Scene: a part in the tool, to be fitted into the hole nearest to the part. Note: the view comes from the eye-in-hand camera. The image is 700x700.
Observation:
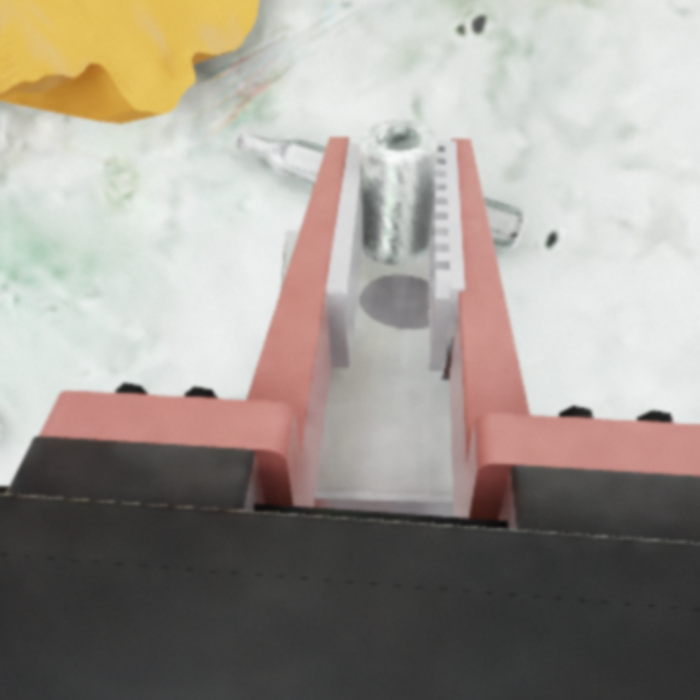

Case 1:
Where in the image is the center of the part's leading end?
(396, 245)

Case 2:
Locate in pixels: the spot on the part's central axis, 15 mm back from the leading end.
(397, 185)

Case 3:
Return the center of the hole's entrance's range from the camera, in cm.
14.5 cm

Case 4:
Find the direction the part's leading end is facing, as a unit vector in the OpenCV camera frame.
[0.04, 0.71, 0.70]

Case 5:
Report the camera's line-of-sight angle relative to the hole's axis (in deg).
51

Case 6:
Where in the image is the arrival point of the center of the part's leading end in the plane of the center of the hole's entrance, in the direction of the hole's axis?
(389, 292)

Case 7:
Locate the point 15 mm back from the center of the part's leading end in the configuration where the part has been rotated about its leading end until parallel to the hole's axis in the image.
(405, 180)

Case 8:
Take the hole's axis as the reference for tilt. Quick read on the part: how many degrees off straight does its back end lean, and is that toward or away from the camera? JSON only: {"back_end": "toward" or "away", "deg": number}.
{"back_end": "toward", "deg": 8}

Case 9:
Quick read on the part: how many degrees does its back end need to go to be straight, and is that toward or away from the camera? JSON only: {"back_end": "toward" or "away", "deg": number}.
{"back_end": "away", "deg": 8}

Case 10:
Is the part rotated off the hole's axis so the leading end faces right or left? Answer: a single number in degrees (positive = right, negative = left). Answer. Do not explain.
5

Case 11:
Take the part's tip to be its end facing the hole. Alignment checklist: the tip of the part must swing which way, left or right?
left

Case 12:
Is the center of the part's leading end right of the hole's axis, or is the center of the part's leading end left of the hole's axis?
left

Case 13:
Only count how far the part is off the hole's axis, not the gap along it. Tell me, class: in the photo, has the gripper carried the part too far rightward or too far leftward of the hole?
It has carried it too far leftward.

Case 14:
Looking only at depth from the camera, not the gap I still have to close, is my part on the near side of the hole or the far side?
It's on the far side.

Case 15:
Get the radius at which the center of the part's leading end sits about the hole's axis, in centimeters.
0.41
